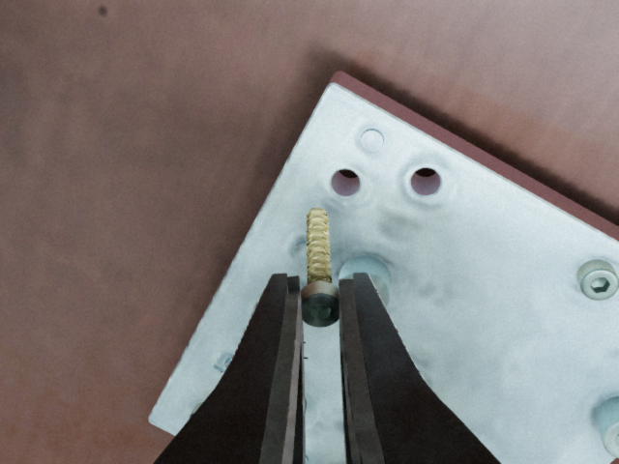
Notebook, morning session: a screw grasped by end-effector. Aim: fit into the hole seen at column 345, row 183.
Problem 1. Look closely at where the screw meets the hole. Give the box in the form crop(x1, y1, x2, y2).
crop(210, 150, 380, 320)
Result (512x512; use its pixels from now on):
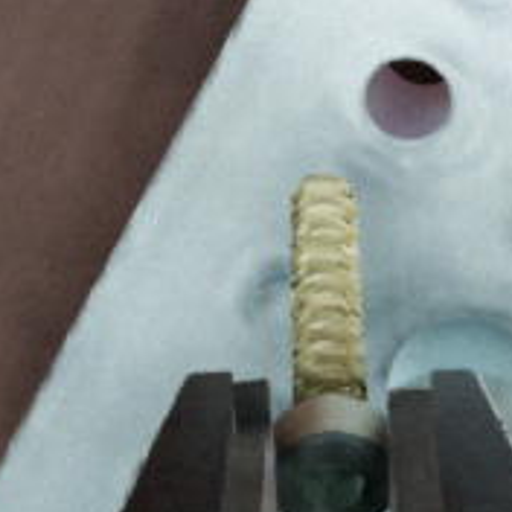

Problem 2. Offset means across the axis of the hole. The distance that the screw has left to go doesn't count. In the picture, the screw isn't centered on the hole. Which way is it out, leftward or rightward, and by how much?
Leftward, 4 mm

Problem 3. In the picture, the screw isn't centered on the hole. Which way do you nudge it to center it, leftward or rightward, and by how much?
Rightward, 4 mm

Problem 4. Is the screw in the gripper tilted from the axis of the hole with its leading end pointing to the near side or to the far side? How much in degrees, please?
near side, 4.8 deg

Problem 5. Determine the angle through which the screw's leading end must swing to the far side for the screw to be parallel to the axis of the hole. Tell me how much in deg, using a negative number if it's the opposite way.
4.8

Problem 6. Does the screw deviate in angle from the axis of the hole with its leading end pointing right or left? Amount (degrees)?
left, 11.1 deg

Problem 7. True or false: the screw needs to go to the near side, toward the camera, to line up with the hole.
True

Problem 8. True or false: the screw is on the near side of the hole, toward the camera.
False

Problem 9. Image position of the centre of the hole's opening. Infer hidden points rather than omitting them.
(407, 101)

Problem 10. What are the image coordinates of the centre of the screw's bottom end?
(322, 192)

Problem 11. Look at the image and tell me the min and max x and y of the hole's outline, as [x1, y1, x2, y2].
[363, 60, 450, 142]

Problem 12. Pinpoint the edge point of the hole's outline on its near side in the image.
(420, 62)

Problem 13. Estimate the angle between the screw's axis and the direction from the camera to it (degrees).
31.8 deg

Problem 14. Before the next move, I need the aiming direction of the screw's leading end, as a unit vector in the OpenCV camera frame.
[-0.01, -0.55, 0.84]

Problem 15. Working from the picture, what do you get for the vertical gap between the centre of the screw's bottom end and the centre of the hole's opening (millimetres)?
4 mm

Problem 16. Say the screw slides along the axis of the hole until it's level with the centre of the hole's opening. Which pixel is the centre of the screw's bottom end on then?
(329, 173)

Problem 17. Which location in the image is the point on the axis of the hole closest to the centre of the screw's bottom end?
(402, 119)
